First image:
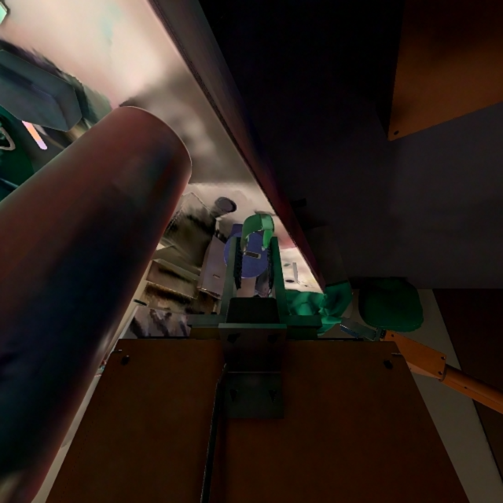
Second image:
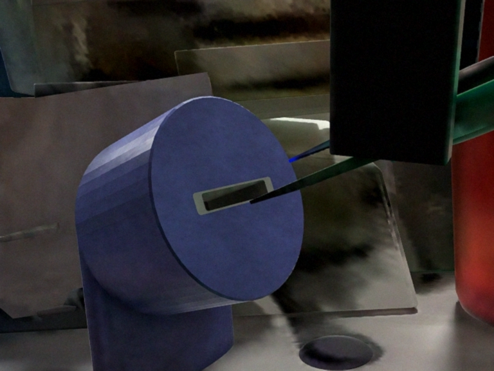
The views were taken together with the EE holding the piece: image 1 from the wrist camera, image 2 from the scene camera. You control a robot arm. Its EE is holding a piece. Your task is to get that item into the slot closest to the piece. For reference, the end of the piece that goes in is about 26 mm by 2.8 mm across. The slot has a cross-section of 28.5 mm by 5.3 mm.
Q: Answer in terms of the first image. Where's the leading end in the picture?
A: [252, 252]

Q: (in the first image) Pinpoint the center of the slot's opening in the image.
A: [247, 253]

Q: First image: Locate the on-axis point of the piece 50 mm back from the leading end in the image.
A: [254, 245]

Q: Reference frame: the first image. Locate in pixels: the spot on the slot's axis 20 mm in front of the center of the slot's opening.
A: [249, 251]

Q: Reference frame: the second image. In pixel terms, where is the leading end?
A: [268, 181]

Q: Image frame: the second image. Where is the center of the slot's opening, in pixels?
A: [237, 194]

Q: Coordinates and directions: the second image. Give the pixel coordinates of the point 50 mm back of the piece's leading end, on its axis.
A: [441, 111]

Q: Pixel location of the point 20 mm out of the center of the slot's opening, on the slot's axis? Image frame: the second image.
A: [285, 176]

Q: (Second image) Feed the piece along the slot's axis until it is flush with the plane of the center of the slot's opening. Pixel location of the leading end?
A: [227, 196]

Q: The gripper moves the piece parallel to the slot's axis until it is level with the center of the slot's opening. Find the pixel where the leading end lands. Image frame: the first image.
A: [251, 254]

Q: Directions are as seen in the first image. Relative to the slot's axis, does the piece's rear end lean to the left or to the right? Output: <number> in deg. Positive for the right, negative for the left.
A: -6

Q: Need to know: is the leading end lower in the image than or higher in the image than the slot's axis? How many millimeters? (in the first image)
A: lower, 0.9 mm

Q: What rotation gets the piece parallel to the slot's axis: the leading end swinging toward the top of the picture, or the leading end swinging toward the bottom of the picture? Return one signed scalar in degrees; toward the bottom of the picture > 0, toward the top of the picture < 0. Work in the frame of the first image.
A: 1

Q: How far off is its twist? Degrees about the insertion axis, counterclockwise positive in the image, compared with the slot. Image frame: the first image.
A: +21

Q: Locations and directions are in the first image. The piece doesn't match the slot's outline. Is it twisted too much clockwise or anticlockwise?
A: anticlockwise
